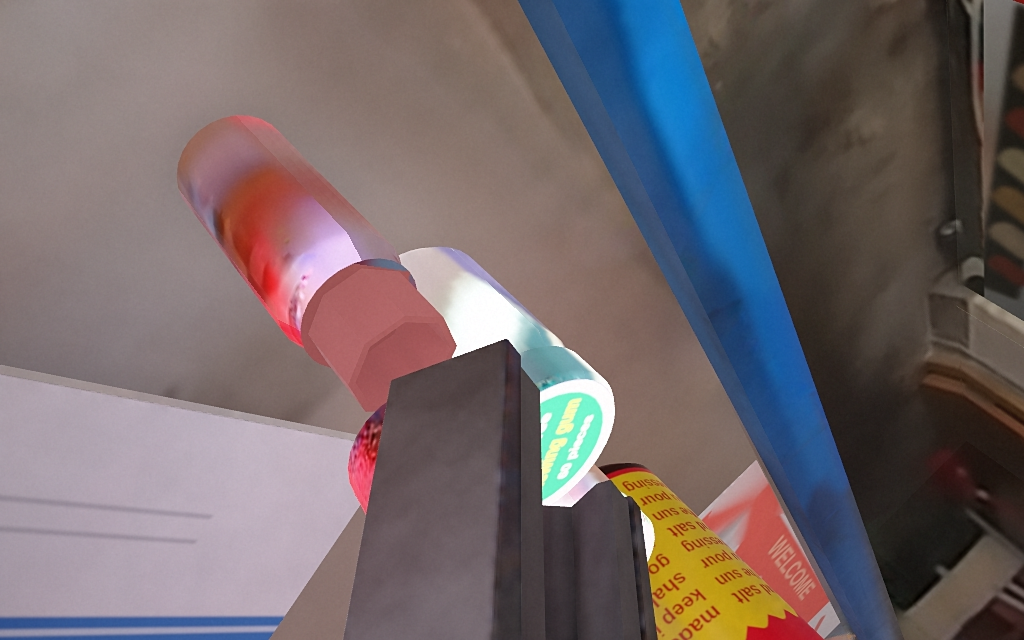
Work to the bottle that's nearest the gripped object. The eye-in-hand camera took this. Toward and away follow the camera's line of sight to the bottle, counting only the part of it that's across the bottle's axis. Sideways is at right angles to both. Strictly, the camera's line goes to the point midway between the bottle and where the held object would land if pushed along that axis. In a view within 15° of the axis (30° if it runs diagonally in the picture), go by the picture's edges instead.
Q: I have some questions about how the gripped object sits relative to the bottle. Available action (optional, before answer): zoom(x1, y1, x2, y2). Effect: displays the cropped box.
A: zoom(240, 230, 600, 590)
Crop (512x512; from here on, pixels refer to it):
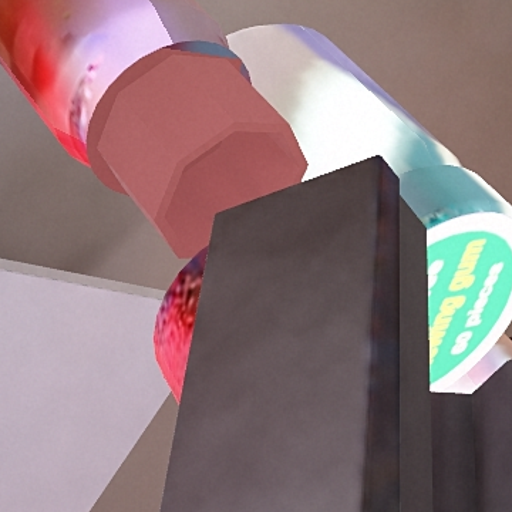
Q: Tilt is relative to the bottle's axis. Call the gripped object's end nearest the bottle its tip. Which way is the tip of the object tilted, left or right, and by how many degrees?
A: Right, 3 degrees
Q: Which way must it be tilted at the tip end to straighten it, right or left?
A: left
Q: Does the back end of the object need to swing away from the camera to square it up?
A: Yes
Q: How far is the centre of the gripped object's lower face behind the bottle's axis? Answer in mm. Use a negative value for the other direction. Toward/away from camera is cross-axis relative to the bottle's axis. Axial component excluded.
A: 0.3
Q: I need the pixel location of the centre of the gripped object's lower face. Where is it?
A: (263, 312)
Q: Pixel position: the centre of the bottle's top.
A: (233, 191)
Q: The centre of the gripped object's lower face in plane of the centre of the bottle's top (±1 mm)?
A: No
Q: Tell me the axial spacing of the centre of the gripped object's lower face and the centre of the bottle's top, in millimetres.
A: 18.5
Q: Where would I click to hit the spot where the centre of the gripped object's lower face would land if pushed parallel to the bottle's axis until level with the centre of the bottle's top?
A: (193, 227)
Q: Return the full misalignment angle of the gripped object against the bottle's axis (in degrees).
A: 12
